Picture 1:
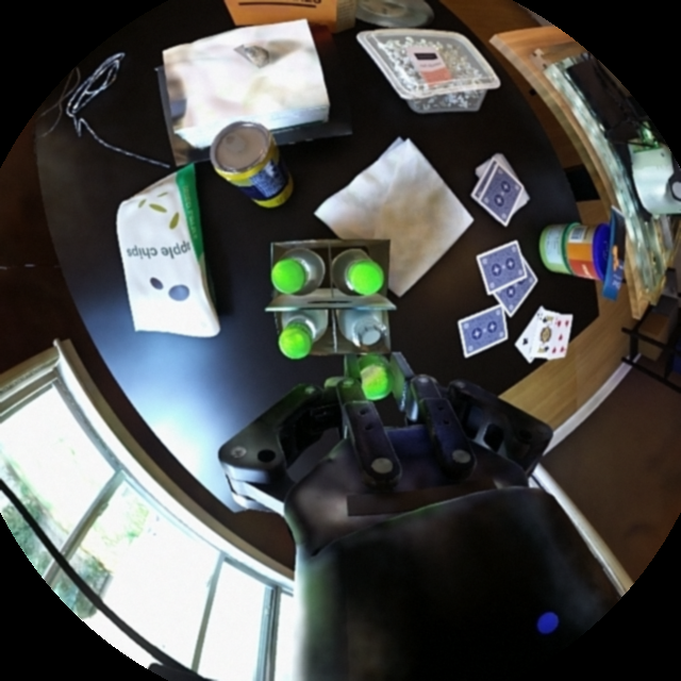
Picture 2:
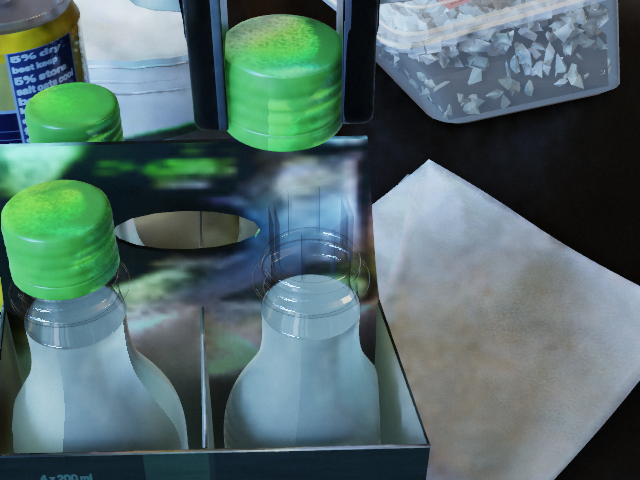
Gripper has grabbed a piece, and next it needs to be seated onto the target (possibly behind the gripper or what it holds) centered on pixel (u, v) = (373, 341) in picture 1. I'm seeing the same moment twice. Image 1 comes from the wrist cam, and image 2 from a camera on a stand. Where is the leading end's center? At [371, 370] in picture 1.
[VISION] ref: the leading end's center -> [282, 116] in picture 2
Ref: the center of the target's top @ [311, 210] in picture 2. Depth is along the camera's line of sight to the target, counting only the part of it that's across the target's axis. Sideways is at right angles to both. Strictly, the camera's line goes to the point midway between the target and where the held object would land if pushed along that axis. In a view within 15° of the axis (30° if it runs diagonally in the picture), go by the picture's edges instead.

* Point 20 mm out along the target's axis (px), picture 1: [378, 350]
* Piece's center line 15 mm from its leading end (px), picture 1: [375, 381]
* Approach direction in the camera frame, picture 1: [-0.05, -0.30, 0.95]
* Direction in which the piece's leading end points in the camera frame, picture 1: [-0.07, -0.34, 0.94]
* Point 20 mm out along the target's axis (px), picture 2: [311, 138]
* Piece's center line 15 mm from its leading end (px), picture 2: [283, 53]
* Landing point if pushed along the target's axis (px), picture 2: [284, 236]
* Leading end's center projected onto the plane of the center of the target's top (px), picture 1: [364, 353]
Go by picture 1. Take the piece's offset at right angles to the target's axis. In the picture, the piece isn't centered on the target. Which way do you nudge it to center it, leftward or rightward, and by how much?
Rightward, 10.2 mm
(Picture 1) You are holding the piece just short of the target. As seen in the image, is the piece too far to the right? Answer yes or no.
No
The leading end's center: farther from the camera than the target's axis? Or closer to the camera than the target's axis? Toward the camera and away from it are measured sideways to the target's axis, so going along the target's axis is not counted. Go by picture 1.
Farther
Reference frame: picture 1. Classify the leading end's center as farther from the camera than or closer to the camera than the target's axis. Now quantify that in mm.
Farther, 6.1 mm
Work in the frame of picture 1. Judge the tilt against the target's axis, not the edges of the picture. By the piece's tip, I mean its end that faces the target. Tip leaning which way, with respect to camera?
Toward the camera.
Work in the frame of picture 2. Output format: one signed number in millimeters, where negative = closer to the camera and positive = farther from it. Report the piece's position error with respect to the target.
-10.1
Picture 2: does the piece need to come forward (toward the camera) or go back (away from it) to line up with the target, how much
back, 10.1 mm
